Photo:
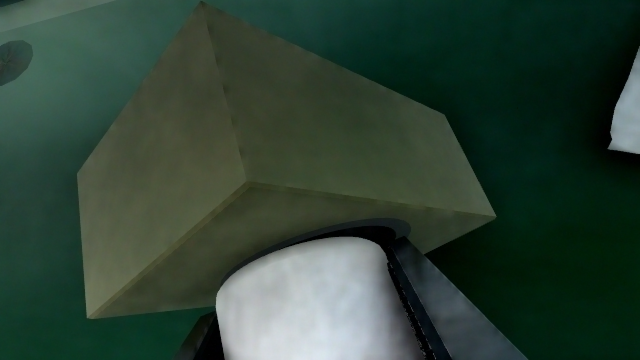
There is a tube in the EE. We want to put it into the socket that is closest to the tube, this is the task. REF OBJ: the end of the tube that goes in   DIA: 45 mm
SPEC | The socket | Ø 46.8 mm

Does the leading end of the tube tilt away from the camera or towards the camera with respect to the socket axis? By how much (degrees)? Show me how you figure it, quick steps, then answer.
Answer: If it were straight, the tube would be seen about 76° from end-on
It's seen about 71° from end-on
Its tail end leans 76 - 71 = 5° towards the camera, so its leading end points away from the camera
So: Away, 5 degrees

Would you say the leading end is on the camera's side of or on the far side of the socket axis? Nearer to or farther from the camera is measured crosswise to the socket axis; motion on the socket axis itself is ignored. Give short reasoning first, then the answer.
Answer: Leading end at [300, 272], socket at [318, 261]
Gap along the axis ≈ 3.7 mm
Pushed straight in, it lands at [296, 259]
Its miss has a component of 8.6 px towards the camera
Scale that way ≈ 0.96 px/mm
Offset = 8.6 / 0.96 = 9.0 mm
So: Camera's side
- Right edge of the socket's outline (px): [396, 237]
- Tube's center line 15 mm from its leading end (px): [316, 329]
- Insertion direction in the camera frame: [-0.29, -0.86, 0.42]
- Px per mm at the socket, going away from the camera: 0.9
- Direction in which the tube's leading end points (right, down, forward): [-0.28, -0.83, 0.49]
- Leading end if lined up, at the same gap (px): [322, 273]
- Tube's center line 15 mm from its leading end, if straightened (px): [317, 330]
